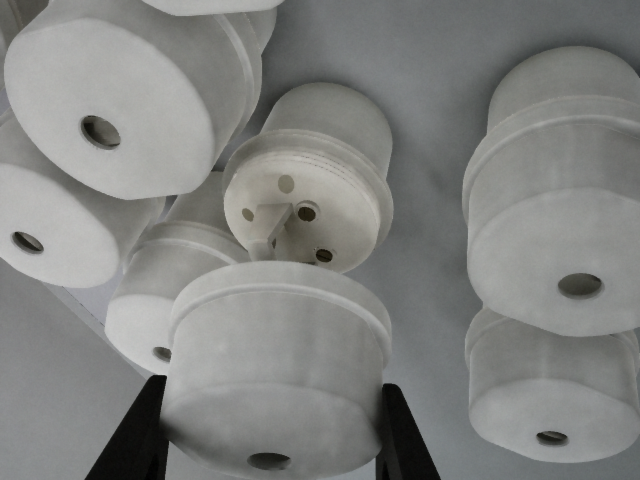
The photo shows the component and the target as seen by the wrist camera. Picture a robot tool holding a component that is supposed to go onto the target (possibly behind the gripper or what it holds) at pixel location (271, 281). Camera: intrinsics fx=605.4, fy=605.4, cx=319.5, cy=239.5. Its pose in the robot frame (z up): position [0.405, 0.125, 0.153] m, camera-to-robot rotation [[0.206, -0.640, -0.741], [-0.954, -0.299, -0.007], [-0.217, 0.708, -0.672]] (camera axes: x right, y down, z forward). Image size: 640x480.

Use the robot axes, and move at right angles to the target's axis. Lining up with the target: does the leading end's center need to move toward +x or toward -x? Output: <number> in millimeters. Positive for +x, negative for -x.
-2.6

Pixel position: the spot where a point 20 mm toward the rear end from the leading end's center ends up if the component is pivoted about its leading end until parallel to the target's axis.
(257, 405)

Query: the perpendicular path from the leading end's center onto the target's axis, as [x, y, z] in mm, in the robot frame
[-2.6, 6.2, 0.0]

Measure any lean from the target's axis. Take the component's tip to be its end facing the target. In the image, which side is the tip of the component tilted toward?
Left

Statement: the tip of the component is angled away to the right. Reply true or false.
false

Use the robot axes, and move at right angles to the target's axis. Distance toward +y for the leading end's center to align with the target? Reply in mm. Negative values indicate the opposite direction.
+6.2

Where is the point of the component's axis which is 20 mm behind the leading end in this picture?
(274, 409)

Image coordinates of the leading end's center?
(281, 328)

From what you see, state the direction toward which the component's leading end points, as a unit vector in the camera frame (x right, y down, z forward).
[0.03, -0.75, 0.66]

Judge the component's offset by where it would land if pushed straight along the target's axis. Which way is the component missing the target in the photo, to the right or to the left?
It's missing it to the right.

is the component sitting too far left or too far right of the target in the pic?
too far right

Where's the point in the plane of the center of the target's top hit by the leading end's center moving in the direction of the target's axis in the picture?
(296, 282)

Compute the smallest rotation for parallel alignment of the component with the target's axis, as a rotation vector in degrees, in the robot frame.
[-11, 0, 0]

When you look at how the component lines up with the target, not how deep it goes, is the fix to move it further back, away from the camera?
Yes

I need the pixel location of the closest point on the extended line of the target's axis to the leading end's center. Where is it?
(254, 326)
